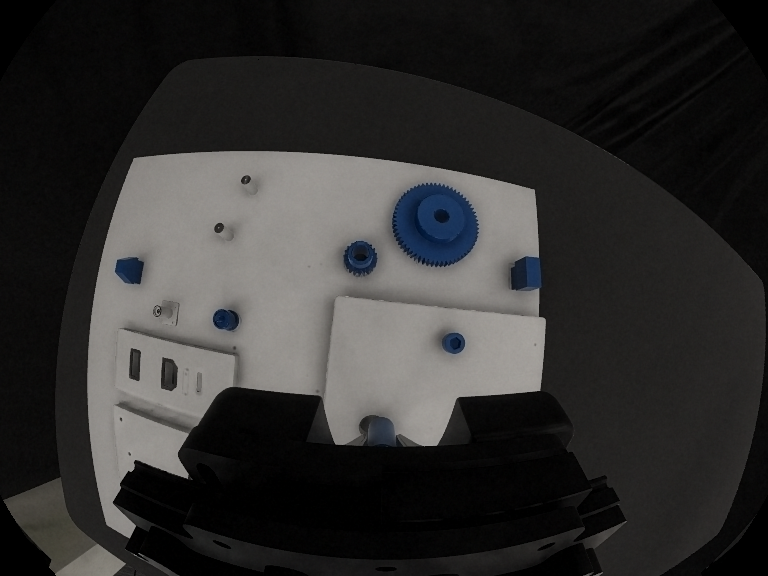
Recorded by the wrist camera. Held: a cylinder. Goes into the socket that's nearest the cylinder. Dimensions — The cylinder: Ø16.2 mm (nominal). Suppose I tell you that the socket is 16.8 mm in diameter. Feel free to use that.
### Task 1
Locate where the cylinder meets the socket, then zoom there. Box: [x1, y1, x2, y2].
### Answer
[340, 390, 440, 490]
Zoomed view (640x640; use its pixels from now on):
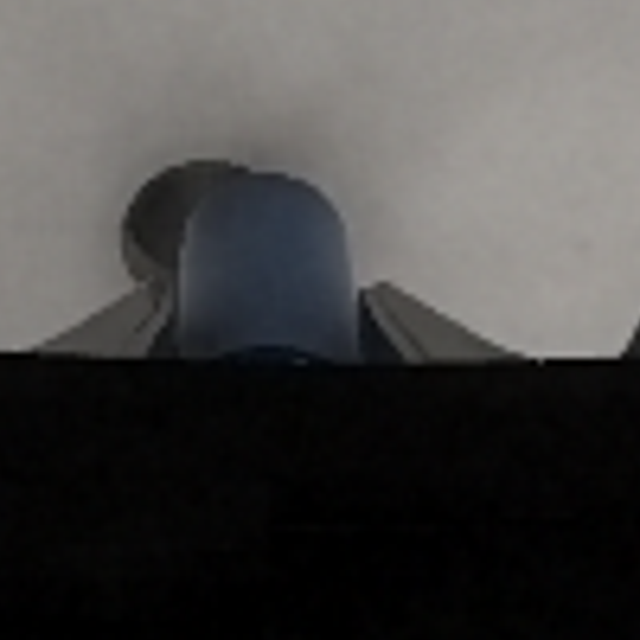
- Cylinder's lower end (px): [265, 247]
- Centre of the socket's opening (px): [206, 240]
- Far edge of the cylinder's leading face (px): [279, 320]
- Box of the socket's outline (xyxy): [121, 160, 290, 316]
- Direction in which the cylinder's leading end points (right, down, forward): [-0.01, 0.16, 0.99]
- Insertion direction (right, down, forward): [-0.08, 0.16, 0.98]
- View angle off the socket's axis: 17°
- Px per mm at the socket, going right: 10.1
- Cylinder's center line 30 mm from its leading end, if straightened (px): [291, 349]
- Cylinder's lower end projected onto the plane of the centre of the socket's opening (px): [264, 241]
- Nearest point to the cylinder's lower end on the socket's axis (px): [207, 245]
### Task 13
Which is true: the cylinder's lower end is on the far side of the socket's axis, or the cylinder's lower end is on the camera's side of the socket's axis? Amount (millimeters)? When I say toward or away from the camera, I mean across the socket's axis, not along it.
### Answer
Far side, 1 mm
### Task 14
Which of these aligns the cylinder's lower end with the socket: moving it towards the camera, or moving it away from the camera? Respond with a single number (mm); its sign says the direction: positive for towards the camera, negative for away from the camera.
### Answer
+1
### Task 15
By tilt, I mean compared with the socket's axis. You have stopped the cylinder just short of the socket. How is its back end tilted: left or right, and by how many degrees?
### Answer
Left, 4°
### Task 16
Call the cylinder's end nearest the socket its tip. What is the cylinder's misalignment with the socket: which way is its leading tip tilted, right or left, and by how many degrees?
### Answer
Right, 4 degrees
